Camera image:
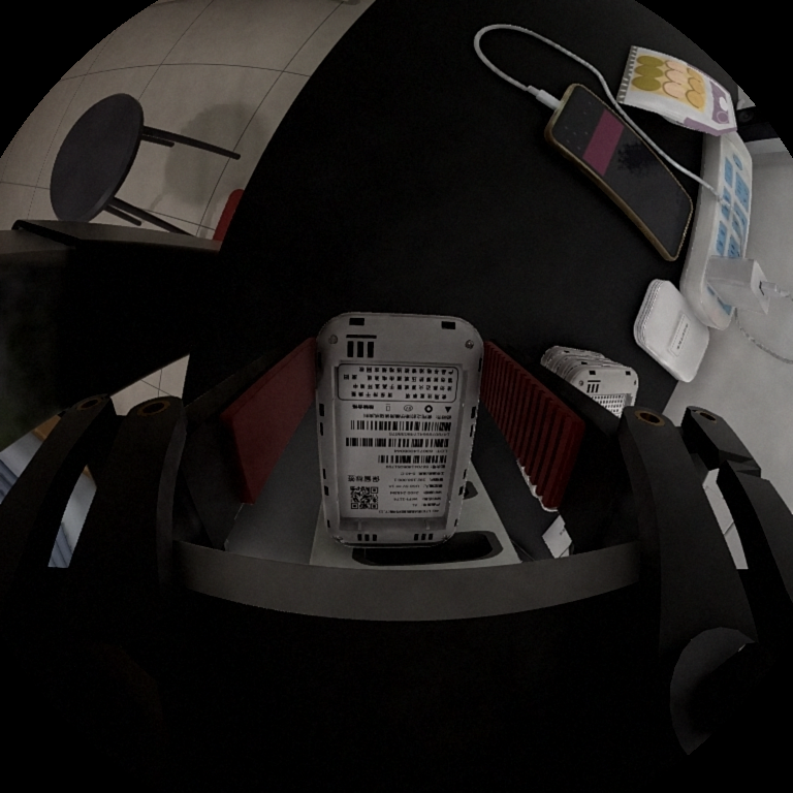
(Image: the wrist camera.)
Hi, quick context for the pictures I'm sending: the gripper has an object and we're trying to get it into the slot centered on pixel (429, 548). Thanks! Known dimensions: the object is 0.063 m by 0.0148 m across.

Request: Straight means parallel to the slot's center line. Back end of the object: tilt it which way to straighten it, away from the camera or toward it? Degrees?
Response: Toward the camera, 1.7°

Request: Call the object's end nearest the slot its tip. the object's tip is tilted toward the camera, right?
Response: yes

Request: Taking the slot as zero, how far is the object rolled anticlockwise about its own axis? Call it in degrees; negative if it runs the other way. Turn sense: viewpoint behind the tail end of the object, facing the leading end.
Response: -0.2
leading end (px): [390, 542]
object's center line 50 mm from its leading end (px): [395, 457]
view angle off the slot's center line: 42.9 degrees
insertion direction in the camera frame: [-0.04, 0.94, 0.35]
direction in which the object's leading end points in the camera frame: [-0.04, 0.95, 0.32]
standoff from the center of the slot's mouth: 4.2 mm
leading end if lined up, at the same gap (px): [430, 543]
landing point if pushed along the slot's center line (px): [390, 547]
